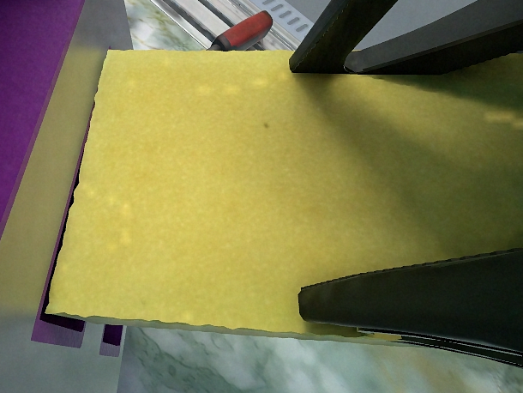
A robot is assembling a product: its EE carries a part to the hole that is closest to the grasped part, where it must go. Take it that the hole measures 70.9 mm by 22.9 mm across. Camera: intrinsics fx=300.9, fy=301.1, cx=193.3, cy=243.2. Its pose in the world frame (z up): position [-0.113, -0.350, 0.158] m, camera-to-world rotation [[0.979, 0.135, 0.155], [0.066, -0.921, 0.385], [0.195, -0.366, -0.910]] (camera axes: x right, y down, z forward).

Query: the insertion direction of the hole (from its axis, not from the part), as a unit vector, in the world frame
[-0.98, 0.00, -0.20]
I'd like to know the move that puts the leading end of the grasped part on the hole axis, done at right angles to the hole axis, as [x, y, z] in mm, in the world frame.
[0.4, -0.6, -2.1]
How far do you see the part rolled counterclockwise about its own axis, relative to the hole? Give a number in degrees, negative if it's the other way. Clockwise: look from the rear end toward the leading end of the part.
3
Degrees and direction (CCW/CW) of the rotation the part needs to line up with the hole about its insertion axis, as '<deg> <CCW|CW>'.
3 CW
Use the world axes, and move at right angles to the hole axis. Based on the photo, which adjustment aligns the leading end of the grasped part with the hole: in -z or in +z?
-z
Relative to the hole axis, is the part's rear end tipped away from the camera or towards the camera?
Towards
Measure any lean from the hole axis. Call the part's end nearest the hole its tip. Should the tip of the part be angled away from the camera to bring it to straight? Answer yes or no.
no
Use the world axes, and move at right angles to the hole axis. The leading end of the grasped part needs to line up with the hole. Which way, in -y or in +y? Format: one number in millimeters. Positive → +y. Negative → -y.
-0.6
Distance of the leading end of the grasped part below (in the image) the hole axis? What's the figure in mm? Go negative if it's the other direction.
-1.6
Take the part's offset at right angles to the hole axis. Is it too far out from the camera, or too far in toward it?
Too far in toward the camera, 1.5 mm.
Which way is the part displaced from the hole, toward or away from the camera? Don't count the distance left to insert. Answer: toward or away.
toward
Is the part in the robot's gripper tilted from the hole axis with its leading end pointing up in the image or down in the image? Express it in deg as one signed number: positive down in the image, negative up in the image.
1
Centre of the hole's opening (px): [95, 188]
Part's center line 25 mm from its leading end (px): [193, 185]
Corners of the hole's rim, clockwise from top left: [108, 55], [126, 120], [82, 334], [37, 318]
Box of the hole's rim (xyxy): [37, 55, 126, 334]
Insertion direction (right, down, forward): [-1.00, -0.06, 0.03]
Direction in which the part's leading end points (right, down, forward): [-1.00, -0.05, 0.08]
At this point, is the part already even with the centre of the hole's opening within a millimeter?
Yes
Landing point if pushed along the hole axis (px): [93, 182]
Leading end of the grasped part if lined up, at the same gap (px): [98, 188]
